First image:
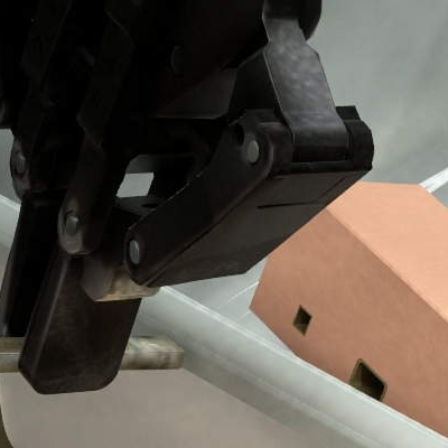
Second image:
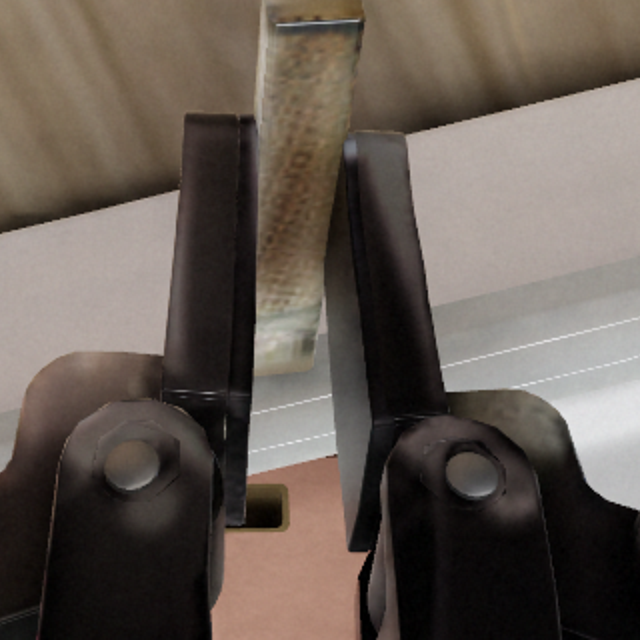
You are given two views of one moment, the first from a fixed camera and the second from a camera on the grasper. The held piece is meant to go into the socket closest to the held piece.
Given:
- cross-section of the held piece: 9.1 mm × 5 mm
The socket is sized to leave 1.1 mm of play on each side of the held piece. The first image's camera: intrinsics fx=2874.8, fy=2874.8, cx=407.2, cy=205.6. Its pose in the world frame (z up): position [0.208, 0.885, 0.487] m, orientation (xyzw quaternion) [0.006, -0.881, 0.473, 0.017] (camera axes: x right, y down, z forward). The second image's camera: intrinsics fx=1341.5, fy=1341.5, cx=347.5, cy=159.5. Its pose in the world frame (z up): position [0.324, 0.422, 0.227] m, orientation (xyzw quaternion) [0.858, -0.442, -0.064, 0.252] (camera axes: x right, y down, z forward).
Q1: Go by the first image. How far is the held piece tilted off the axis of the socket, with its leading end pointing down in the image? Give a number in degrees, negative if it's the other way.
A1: -1
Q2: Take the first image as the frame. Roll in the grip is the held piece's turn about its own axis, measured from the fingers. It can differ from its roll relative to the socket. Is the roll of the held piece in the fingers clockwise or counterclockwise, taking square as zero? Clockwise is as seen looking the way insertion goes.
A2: Counterclockwise
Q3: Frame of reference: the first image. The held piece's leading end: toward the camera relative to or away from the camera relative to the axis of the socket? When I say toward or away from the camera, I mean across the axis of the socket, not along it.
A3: Toward
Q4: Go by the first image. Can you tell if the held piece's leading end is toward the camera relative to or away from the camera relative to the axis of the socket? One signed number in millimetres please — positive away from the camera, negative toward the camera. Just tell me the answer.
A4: -4
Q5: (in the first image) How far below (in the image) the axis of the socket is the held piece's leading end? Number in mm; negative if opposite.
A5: -8
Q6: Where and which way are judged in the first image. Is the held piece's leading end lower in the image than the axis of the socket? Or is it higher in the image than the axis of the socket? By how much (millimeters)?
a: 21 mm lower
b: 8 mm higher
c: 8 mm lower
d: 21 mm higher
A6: b
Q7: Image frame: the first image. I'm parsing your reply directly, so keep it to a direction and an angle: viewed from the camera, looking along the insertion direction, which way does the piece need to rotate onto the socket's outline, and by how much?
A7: clockwise 7°
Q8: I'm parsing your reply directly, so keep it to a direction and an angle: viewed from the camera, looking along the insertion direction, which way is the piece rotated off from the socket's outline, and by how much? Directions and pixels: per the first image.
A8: counterclockwise 7°
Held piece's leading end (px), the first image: (173, 352)
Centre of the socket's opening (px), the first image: (367, 385)
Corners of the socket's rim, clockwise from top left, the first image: (360, 360), (385, 385), (375, 410), (350, 385)
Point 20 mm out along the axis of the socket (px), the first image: (303, 385)
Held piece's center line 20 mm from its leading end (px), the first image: (100, 353)
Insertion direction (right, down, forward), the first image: [0.76, 0.04, 0.64]
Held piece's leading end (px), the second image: (274, 358)
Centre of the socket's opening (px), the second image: (247, 507)
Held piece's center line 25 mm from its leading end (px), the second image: (288, 236)
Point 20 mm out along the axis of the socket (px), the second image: (253, 449)
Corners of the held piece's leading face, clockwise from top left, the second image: (235, 345), (307, 338), (314, 372), (241, 379)
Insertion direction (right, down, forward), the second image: [-0.10, 0.64, 0.76]
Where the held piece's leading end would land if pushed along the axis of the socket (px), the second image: (251, 560)
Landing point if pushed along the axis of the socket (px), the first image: (379, 352)
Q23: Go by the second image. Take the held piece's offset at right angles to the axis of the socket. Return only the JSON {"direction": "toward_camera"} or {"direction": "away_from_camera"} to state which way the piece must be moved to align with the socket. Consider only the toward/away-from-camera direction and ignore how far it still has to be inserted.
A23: {"direction": "away_from_camera"}
